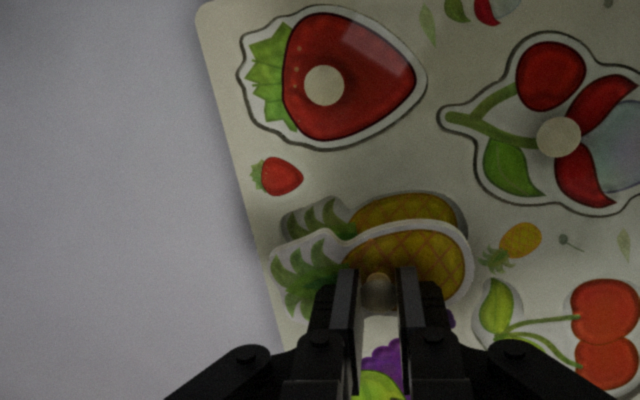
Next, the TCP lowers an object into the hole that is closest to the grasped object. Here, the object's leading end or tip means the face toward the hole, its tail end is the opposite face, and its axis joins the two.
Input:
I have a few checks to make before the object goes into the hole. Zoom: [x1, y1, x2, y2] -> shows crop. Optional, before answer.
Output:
[190, 50, 540, 400]
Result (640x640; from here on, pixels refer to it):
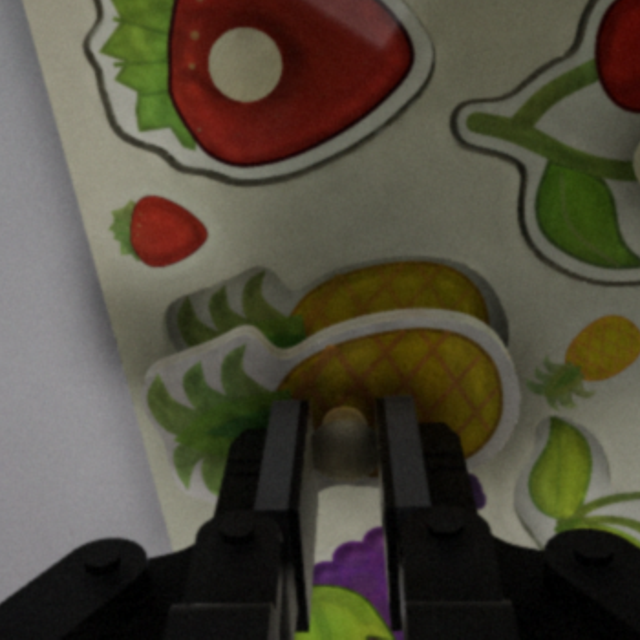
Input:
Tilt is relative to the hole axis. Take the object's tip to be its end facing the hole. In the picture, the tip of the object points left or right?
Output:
left
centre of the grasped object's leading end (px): x=330, y=401
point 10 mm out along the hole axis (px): x=330, y=375
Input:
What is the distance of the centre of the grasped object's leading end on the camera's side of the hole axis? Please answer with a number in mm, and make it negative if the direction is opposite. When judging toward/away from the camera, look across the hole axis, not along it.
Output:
0.2
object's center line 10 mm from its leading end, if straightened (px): x=326, y=429
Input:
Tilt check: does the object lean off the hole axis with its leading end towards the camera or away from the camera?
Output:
towards
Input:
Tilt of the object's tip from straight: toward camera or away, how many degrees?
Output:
Toward, 5°
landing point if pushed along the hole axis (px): x=338, y=352
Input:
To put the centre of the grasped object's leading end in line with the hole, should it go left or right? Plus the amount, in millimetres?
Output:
left, 0.8 mm
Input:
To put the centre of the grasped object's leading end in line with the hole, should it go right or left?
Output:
left
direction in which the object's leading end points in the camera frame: [0.09, -0.46, 0.88]
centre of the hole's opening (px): x=334, y=352
